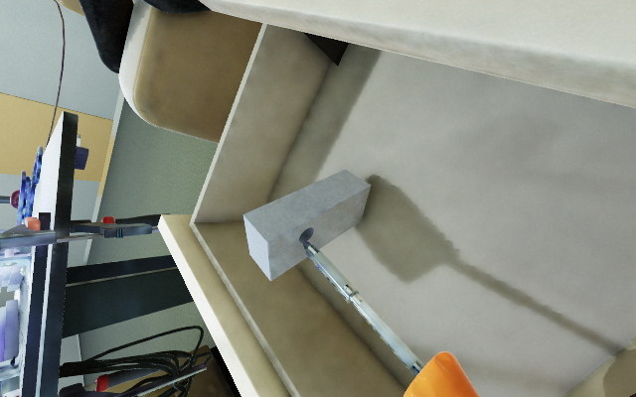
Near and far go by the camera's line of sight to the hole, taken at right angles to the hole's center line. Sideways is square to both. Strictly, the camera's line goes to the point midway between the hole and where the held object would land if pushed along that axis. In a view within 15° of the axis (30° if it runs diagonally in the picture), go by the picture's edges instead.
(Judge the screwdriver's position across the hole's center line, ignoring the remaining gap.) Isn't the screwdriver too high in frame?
No
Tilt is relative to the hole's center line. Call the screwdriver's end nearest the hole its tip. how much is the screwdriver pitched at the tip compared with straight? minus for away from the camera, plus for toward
-12°
